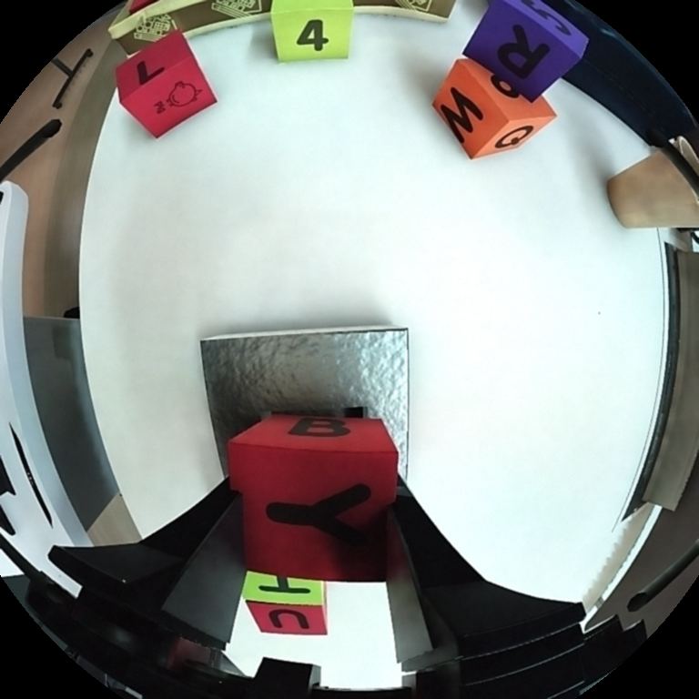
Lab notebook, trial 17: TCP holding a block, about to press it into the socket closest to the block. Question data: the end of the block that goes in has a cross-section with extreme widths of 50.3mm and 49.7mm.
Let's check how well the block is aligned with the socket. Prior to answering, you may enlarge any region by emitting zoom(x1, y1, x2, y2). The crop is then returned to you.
zoom(220, 370, 440, 590)
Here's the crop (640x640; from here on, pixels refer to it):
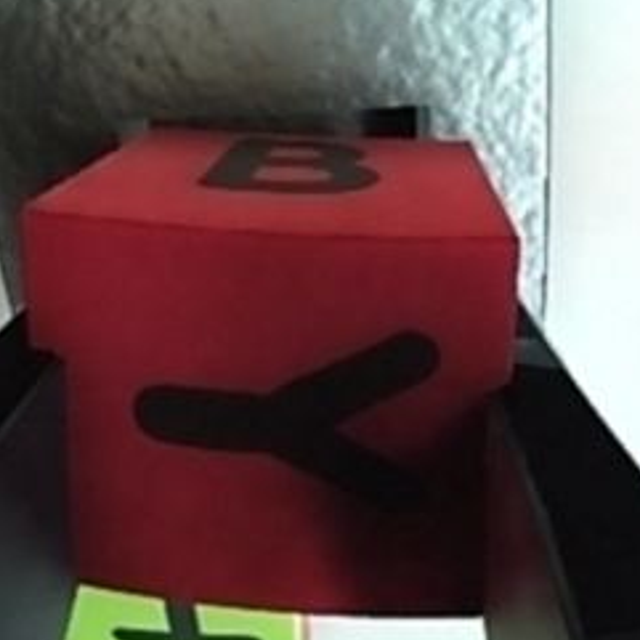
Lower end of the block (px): [307, 284]
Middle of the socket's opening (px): [284, 251]
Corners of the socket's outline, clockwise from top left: [116, 120], [430, 104], [436, 358], [159, 370]
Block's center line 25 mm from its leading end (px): [290, 349]
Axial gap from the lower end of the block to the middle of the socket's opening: 9.5 mm
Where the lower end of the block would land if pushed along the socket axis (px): [308, 256]
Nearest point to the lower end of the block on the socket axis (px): [282, 280]

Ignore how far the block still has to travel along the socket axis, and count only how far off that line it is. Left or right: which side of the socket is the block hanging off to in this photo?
right

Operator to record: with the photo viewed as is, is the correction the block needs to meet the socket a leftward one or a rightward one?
Leftward

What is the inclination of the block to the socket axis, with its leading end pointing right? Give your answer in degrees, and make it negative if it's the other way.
5

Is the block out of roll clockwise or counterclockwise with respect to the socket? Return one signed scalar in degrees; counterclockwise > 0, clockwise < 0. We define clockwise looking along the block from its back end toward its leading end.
-5

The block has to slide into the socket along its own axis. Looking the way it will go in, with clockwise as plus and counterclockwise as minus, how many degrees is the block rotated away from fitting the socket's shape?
+5°

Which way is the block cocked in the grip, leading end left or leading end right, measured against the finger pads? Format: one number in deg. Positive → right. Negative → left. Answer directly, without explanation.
0

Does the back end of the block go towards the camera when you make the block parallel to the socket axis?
No

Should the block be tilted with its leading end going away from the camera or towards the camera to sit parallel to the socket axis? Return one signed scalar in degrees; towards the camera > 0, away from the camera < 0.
10
